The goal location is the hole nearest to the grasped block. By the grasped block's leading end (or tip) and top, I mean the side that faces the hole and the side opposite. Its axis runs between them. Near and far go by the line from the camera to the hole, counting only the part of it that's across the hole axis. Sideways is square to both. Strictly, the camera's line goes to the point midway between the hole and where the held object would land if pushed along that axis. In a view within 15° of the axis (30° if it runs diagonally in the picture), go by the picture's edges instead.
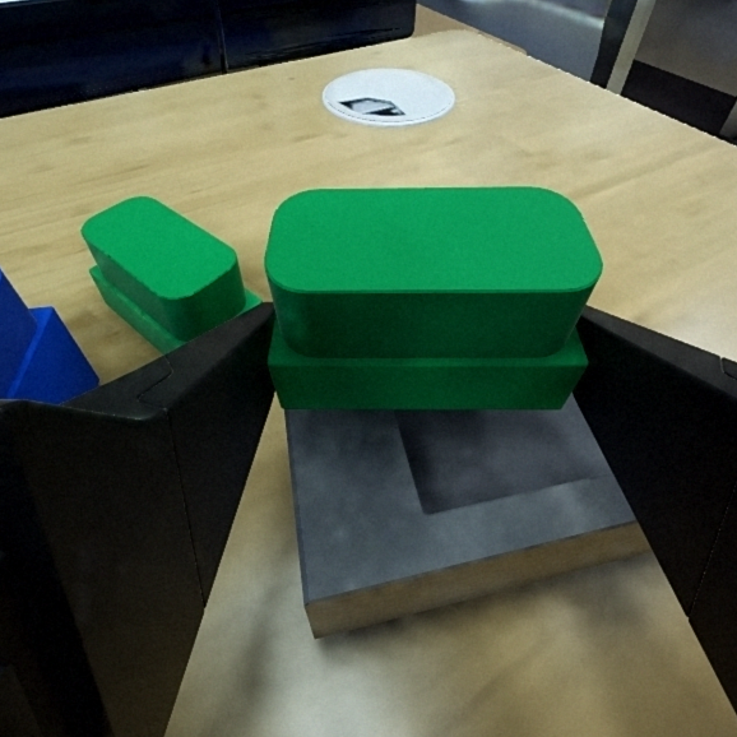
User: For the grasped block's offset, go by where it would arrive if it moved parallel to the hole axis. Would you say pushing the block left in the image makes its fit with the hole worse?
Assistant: Yes

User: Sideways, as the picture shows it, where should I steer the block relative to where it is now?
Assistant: Further right

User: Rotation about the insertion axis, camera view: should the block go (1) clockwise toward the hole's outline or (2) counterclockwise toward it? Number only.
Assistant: 2

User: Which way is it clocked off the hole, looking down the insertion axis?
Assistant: Clockwise

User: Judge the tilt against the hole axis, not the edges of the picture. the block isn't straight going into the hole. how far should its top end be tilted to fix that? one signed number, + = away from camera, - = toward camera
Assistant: +4.2°
